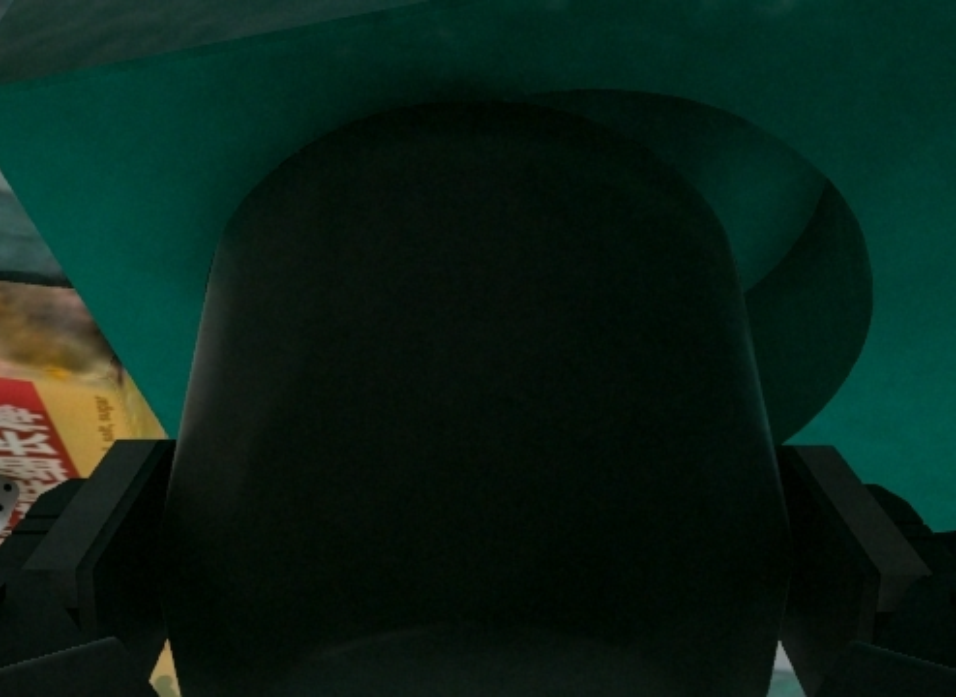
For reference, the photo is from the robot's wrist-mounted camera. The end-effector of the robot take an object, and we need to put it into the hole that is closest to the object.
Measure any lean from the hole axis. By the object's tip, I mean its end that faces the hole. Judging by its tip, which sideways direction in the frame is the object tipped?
Left
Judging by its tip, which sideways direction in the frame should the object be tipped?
Right
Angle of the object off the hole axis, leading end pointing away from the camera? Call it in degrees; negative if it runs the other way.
5
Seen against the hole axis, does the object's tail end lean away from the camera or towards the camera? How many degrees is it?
5° towards
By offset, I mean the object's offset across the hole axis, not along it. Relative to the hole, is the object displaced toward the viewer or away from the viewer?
Toward the viewer
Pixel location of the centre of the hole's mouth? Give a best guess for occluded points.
(588, 327)
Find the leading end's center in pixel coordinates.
(475, 339)
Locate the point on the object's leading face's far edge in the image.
(477, 520)
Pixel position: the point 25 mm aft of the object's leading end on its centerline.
(475, 463)
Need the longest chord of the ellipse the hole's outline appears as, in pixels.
561
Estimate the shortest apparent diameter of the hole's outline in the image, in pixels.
409
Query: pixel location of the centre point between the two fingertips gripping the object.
(475, 508)
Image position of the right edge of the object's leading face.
(742, 337)
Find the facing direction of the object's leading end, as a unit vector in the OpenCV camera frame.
[-0.02, -0.64, 0.77]
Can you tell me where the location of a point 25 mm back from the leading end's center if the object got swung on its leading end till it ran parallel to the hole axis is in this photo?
(464, 474)
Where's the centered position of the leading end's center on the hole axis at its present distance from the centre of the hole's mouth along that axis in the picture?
(588, 350)
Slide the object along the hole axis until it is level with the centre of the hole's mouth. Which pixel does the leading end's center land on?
(476, 315)
